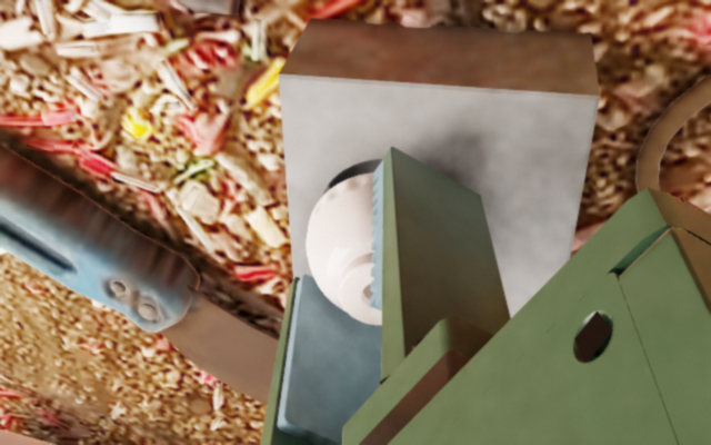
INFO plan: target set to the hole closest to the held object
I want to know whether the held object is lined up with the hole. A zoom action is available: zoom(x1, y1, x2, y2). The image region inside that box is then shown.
zoom(260, 120, 530, 390)
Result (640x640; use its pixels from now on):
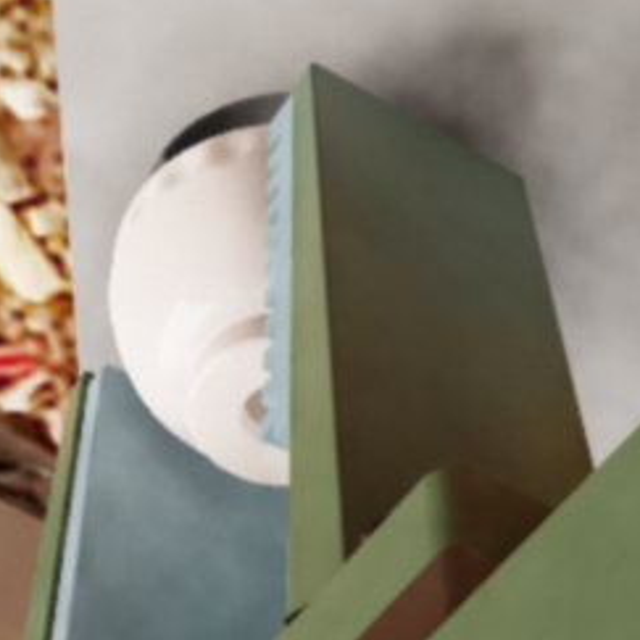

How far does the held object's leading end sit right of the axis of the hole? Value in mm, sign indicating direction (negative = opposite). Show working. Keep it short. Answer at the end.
Leading end at (287, 269), hole at (314, 246)
Gap along the axis ≈ 4.5 mm
Pushed straight in, it lands at (293, 243)
Its miss has a component of 21.0 px left
Scale that way ≈ 9.76 px/mm
Offset = 21.0 / 9.76 = 2.2 mm
=> -2.2

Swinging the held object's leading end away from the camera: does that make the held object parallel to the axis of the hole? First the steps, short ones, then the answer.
Leading end at (287, 269)
10 mm back along its center line: (285, 330)
If it were straight, that would be at (271, 330)
The difference has a component of 3.2 px toward the camera
At about 8.01 px/mm, that's 3.2 / 8.01 = 0.4 mm
Its rear end leans asin(0.4 / 10) = 2° that way, so its leading end points away from the camera
=> no

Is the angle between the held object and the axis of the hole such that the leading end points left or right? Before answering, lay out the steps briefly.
Leading end at (287, 269)
10 mm back along its center line: (285, 330)
If it were straight, that would be at (271, 330)
The difference has a component of 13.2 px right
At about 10.38 px/mm, that's 13.2 / 10.38 = 1.3 mm
Its rear end leans asin(1.3 / 10) = 7° that way, so its leading end points left
=> left

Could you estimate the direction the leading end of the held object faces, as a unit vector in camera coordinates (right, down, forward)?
[0.04, -0.57, 0.82]

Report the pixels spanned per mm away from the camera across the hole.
7.8

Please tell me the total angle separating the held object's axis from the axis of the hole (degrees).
8°
